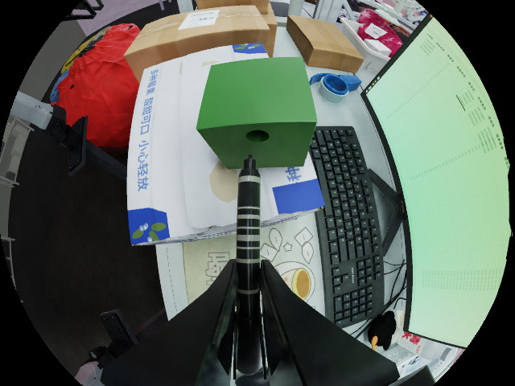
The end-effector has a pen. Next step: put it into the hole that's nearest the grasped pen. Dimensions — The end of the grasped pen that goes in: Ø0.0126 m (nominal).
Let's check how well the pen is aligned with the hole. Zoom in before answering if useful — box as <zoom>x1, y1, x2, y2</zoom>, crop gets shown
<zoom>200, 110, 320, 230</zoom>
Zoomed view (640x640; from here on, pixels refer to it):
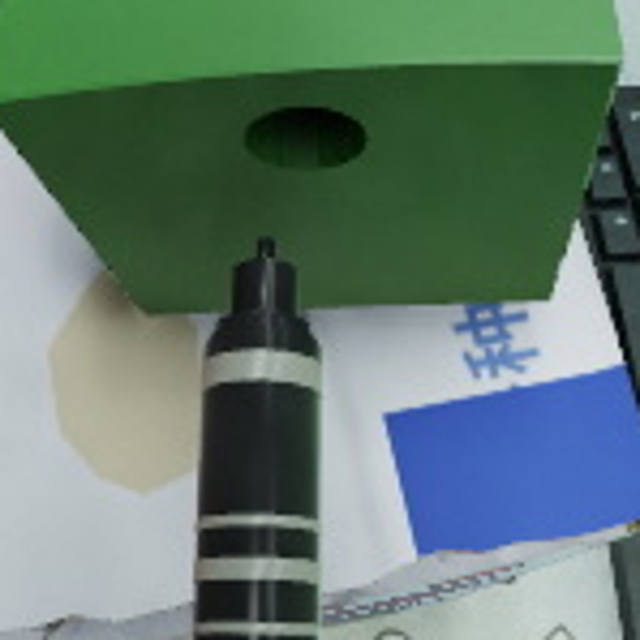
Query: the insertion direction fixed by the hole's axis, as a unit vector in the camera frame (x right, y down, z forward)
[0.01, -0.97, 0.23]
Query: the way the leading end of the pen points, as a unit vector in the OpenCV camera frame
[0.01, -0.97, 0.23]
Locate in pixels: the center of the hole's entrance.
(305, 140)
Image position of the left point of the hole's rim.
(242, 139)
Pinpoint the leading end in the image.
(265, 236)
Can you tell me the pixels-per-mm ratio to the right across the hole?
9.3
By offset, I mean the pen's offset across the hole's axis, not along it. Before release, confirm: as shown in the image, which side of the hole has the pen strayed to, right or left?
Left
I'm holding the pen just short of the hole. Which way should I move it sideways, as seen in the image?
Right.
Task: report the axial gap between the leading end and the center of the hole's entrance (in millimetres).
9
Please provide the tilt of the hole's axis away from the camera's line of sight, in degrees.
59
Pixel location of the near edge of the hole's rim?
(307, 106)
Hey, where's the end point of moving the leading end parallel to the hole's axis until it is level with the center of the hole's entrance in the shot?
(267, 161)
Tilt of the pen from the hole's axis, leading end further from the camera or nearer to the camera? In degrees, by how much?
0°
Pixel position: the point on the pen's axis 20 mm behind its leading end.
(261, 415)
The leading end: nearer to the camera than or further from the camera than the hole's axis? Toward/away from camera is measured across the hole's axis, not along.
Further
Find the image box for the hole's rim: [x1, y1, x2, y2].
[243, 106, 367, 170]
